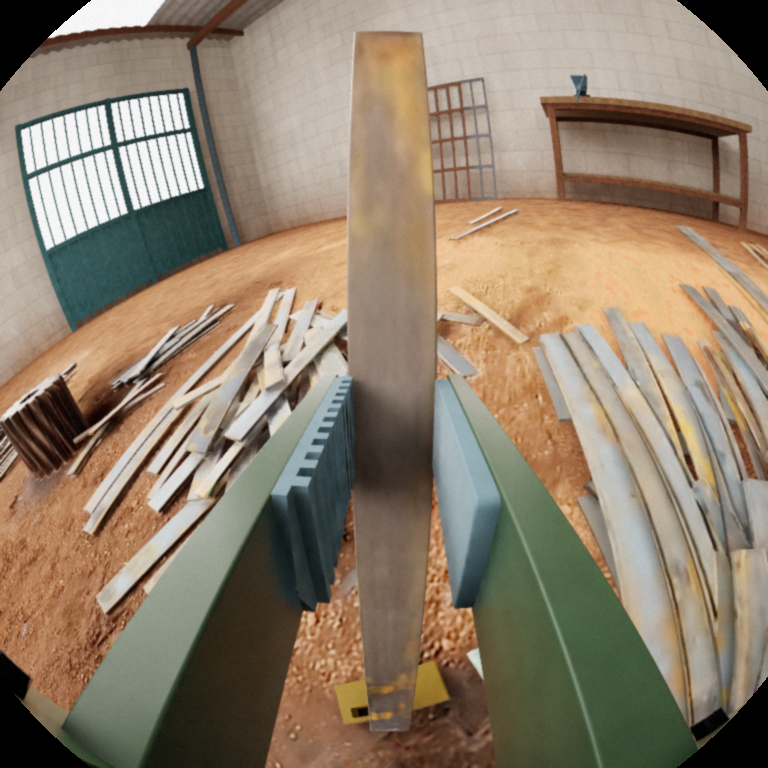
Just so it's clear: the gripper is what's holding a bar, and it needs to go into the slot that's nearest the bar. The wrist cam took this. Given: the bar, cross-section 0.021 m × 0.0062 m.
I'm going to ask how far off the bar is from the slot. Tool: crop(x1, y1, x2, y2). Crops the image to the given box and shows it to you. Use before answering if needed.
crop(330, 638, 460, 768)
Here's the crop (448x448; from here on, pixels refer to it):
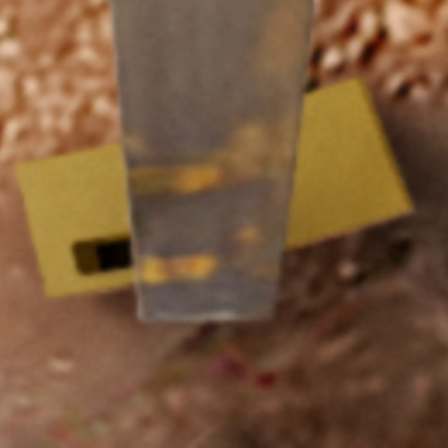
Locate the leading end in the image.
(207, 305)
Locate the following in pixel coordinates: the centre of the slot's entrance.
(135, 248)
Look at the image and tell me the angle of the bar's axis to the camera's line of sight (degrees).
22
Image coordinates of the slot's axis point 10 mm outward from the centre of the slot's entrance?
(122, 247)
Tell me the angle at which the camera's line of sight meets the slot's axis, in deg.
13
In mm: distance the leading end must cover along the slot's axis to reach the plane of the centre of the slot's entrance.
Hard to tell from nearly end-on: roughly 0 to 17 mm. A look from the side would settle it.
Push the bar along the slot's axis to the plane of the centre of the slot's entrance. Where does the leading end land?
(214, 303)
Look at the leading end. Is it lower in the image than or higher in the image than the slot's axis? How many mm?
11 mm lower
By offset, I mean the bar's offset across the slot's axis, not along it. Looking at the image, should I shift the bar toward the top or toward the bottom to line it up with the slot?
Shift it toward the top of the image.
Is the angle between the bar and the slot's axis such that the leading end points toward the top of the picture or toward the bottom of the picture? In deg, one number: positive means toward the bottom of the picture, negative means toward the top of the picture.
+24
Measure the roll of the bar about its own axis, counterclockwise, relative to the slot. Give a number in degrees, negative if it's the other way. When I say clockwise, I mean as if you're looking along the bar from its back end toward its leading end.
-12
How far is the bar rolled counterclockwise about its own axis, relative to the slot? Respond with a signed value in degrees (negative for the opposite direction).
-12
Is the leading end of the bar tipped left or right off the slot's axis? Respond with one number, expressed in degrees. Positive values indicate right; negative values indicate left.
-9
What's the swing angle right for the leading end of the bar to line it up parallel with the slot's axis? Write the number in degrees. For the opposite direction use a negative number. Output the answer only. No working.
+9
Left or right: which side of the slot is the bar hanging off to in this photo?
right
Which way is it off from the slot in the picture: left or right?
Right
